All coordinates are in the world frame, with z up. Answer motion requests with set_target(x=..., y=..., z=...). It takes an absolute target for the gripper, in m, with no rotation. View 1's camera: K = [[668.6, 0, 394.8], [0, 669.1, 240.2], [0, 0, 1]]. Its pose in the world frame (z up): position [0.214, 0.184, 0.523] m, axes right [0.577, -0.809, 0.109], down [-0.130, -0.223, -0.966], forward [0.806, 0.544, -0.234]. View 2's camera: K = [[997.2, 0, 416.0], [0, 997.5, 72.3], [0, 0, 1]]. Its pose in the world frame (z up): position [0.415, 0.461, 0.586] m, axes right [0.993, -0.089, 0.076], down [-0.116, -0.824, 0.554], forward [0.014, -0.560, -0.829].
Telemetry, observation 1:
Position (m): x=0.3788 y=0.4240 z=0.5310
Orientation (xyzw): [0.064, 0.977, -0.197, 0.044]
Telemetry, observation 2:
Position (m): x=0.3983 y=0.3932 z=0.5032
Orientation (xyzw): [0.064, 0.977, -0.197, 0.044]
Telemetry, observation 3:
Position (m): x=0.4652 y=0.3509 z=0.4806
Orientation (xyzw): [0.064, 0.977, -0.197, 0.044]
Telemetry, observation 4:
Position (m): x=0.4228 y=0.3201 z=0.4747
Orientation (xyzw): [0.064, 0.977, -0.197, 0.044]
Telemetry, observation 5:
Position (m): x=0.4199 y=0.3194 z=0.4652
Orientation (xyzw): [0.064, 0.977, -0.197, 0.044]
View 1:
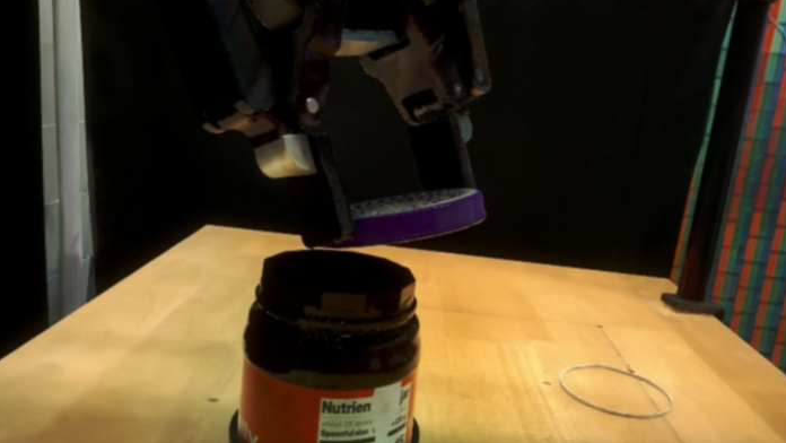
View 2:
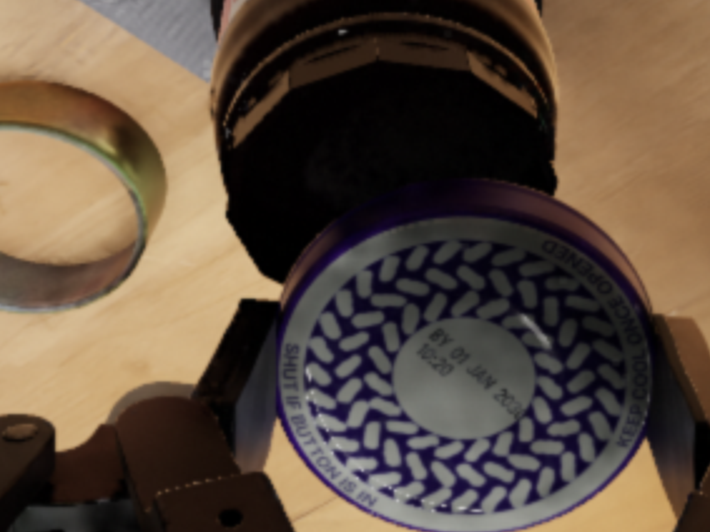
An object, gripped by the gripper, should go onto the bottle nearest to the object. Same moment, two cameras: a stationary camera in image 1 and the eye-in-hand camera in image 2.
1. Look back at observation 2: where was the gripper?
x=0.3983 y=0.3932 z=0.5032

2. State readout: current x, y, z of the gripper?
x=0.4199 y=0.3194 z=0.4652

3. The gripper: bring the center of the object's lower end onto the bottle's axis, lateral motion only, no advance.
set_target(x=0.4105, y=0.3388, z=0.4652)
